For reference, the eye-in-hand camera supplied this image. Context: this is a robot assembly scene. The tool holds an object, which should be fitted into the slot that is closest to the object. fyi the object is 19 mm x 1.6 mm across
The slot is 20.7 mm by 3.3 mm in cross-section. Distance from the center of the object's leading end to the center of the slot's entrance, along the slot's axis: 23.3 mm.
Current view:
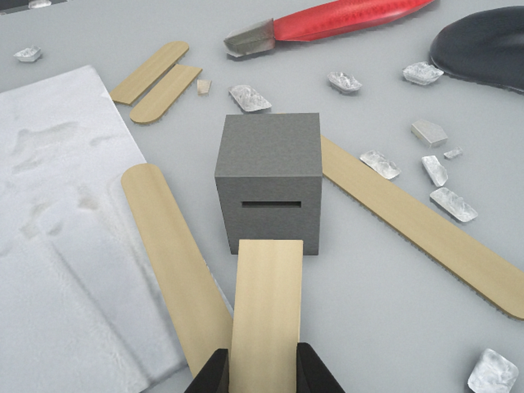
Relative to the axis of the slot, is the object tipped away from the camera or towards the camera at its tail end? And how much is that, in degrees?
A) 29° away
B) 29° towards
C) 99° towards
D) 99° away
A
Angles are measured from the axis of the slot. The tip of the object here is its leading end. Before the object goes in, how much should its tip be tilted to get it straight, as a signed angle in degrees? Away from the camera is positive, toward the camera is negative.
+29°
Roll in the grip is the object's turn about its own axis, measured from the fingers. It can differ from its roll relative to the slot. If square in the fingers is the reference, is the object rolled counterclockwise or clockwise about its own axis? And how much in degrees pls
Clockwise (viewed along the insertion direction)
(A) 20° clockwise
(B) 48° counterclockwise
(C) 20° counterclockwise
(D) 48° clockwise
C
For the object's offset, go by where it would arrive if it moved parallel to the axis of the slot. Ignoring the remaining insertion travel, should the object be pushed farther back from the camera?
Yes.
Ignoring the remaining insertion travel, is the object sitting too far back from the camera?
No.
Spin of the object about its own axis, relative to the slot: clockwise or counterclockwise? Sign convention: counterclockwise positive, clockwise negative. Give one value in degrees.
14
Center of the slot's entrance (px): x=271, y=204
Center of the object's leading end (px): x=270, y=240
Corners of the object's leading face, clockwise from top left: x=239, y=239, x=301, y=240, x=303, y=240, x=241, y=240
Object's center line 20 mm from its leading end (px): x=266, y=311
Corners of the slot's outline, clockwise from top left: x=241, y=201, x=301, y=201, x=301, y=207, x=242, y=207
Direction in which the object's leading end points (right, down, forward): [0.06, -0.97, 0.24]
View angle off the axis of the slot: 48°
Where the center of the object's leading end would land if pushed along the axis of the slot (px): x=273, y=182
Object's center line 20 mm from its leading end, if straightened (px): x=266, y=302
